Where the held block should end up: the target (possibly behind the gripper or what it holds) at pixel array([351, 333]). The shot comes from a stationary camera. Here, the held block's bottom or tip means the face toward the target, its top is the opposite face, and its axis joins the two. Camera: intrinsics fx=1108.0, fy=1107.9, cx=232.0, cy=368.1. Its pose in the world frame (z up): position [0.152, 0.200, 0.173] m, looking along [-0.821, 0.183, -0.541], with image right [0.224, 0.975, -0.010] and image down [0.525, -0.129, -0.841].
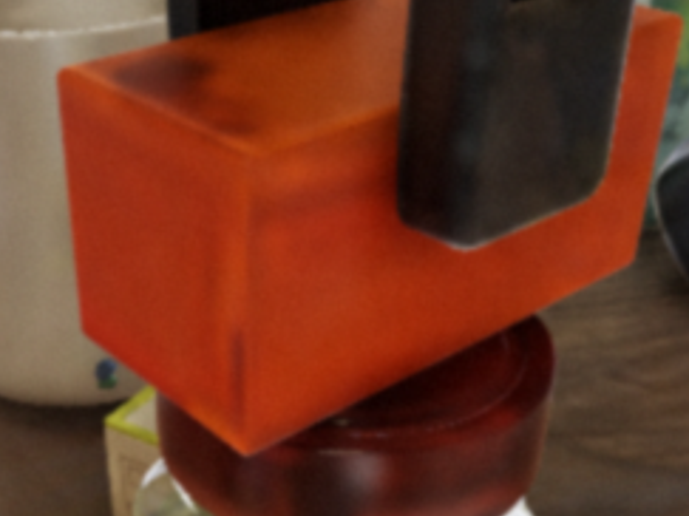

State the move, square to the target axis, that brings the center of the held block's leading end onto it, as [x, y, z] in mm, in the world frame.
[4.7, -3.6, 0.0]
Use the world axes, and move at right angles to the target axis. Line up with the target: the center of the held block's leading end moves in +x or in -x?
+x
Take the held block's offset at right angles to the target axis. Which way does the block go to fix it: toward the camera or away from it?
Toward the camera, 5.6 mm.
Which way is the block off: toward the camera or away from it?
Away from the camera, 5.6 mm.
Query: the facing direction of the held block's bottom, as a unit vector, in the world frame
[-0.01, 0.00, -1.00]
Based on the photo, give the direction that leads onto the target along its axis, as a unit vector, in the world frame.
[0.00, 0.00, -1.00]
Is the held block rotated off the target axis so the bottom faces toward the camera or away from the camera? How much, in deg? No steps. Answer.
Away, 1°
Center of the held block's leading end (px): (370, 298)
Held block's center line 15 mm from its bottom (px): (378, 174)
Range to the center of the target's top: 12.1 cm
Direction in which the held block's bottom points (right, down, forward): [0.01, 0.84, 0.55]
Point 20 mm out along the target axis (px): (361, 160)
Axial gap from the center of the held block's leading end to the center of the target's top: 1.3 mm
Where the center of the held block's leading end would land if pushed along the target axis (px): (369, 308)
